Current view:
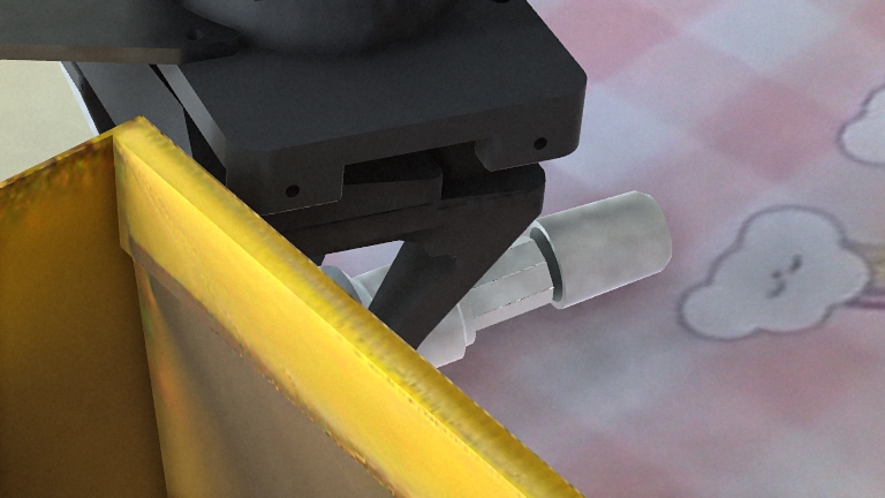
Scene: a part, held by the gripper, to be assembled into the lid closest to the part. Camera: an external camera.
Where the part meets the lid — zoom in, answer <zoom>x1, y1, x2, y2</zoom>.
<zoom>420, 200, 590, 370</zoom>
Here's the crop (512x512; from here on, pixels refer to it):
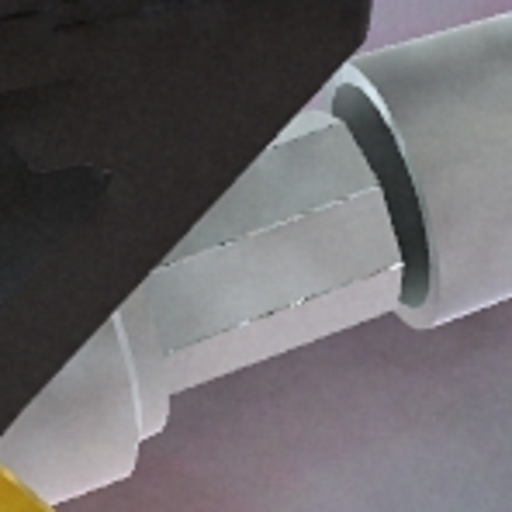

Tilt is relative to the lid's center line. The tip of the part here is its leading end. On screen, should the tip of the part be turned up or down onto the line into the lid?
down

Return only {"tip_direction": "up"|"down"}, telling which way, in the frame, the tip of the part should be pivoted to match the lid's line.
{"tip_direction": "down"}

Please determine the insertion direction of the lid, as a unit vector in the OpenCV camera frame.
[0.92, -0.30, 0.27]

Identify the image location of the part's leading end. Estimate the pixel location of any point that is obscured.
(356, 208)

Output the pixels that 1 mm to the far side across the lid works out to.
4.5

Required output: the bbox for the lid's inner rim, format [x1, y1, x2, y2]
[331, 82, 430, 308]

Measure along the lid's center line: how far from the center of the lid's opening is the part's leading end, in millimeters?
3 mm

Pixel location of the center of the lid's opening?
(380, 195)

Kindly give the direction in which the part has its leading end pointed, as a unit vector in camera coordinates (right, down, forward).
[0.91, -0.33, 0.26]

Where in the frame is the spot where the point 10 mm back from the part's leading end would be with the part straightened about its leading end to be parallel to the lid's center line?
(215, 255)

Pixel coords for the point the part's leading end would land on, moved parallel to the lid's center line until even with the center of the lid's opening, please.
(396, 195)

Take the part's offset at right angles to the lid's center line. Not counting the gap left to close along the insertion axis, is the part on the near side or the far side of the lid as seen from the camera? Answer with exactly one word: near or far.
near

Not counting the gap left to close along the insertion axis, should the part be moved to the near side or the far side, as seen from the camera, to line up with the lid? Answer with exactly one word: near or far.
far

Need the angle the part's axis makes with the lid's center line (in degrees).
2
